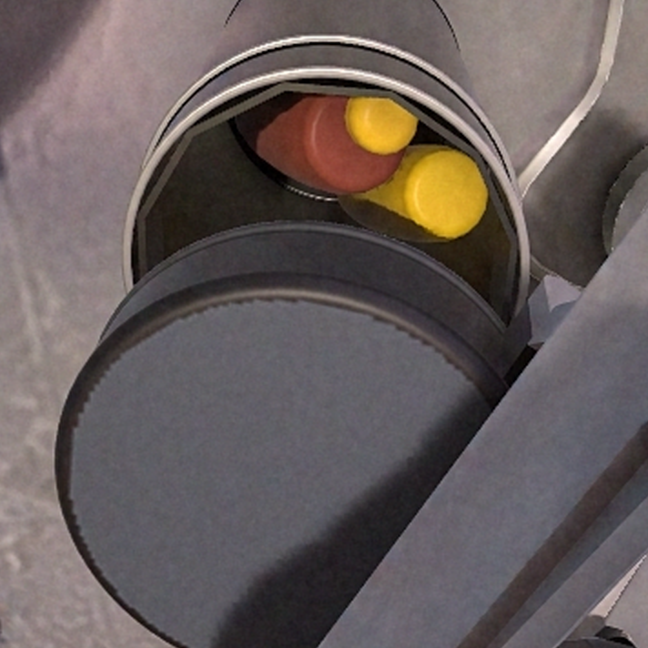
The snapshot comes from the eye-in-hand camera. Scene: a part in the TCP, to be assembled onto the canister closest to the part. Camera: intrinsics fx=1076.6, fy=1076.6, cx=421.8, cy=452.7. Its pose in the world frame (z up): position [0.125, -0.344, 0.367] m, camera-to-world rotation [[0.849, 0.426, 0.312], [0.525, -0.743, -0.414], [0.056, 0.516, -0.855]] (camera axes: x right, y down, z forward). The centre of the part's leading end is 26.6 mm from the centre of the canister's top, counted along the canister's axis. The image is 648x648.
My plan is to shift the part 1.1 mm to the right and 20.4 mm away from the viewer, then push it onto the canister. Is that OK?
Not yet. That move goes the wrong way. Tilt the part's back end 5° to the right, pivoting on its leading end. Shift the part 1.1 mm to the right and 20.4 mm toward the viewer. Then guide it straight on.
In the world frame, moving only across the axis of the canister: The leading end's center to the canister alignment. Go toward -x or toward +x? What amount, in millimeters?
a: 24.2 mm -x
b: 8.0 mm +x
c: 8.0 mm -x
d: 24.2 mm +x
c
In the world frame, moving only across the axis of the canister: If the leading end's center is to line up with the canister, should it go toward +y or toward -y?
+y
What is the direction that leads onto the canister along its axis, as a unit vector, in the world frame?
[0.00, 0.00, -1.00]
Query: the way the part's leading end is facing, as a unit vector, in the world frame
[0.08, 0.05, -1.00]
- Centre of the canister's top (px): (328, 278)
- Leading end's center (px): (313, 436)
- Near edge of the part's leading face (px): (325, 220)
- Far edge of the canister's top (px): (317, 453)
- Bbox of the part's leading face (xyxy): [88, 219, 539, 611]
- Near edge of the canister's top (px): (340, 66)
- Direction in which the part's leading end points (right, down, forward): [0.04, -0.52, 0.85]
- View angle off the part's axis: 31°
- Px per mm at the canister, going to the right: 5.1
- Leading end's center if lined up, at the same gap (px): (325, 336)
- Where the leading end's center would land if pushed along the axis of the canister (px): (317, 371)
